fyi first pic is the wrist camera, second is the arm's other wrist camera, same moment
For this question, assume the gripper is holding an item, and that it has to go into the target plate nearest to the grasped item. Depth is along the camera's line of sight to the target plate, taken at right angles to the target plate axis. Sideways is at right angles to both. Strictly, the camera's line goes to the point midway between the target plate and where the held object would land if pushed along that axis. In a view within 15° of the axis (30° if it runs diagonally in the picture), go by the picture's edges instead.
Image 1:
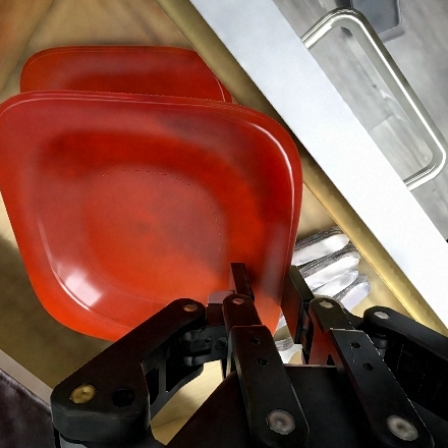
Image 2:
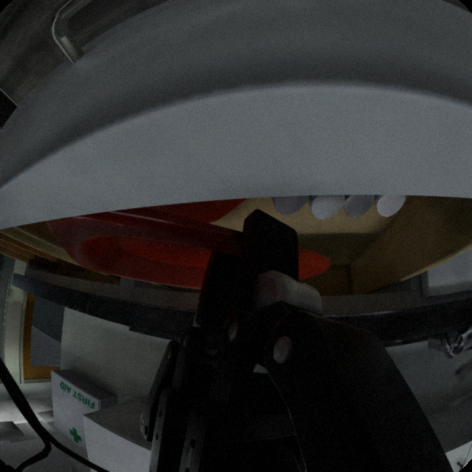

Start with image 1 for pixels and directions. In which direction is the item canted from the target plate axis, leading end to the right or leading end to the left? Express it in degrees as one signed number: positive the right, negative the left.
-1
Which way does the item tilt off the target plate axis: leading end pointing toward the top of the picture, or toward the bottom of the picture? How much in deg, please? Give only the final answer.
1 degree up
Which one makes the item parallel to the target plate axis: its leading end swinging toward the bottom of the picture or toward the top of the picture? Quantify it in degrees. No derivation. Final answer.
1 degree down
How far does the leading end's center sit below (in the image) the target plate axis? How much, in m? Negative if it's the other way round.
+0.014
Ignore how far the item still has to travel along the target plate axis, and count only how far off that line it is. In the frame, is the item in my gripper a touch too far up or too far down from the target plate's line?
down
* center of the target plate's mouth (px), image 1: [125, 168]
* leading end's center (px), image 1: [150, 237]
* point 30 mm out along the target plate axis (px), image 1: [106, 182]
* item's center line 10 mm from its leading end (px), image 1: [143, 247]
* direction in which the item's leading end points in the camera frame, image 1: [0.20, -0.50, 0.84]
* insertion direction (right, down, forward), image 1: [0.22, -0.48, 0.85]
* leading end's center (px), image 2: [180, 250]
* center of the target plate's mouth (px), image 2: [165, 185]
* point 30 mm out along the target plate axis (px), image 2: [159, 213]
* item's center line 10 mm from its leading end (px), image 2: [178, 265]
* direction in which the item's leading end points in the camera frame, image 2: [0.04, -0.94, 0.35]
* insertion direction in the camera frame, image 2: [0.07, -0.94, 0.35]
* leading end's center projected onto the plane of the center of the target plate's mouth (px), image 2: [195, 163]
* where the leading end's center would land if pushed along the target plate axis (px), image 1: [185, 190]
